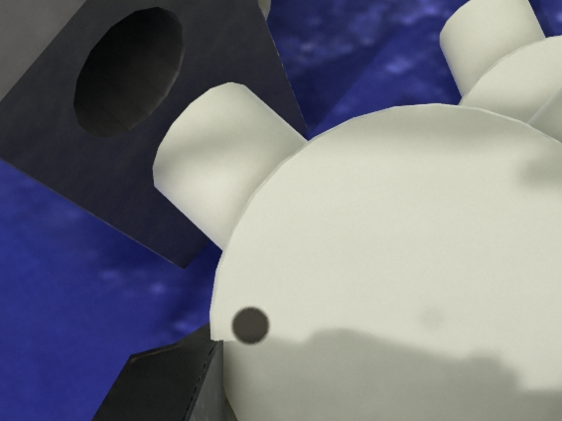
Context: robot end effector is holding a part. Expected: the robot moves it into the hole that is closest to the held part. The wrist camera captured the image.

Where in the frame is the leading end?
(200,138)
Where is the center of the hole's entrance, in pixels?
(132,75)
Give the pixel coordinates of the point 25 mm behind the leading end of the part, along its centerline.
(299,228)
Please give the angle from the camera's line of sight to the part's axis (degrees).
65°
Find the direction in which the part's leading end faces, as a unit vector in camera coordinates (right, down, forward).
[-0.73, -0.68, 0.08]
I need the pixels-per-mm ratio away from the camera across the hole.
3.4
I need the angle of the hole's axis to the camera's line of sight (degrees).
57°
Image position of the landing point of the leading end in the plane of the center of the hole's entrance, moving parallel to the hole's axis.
(149,93)
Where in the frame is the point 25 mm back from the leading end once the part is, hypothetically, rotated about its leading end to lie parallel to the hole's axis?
(299,226)
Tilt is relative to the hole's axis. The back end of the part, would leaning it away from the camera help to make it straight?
No
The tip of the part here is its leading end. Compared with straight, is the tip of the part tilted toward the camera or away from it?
The tip is tilted 2° toward the camera.
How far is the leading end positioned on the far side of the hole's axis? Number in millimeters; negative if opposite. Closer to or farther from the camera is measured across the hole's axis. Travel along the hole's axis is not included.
+7.4
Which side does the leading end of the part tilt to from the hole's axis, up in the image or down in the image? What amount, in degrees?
Up, 1°
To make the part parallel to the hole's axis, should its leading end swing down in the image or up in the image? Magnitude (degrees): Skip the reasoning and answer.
Down, 1°
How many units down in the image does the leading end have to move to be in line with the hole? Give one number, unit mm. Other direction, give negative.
-0.3
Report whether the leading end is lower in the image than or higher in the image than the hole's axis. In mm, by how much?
Lower, 0.3 mm
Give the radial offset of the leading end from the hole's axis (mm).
7.4 mm
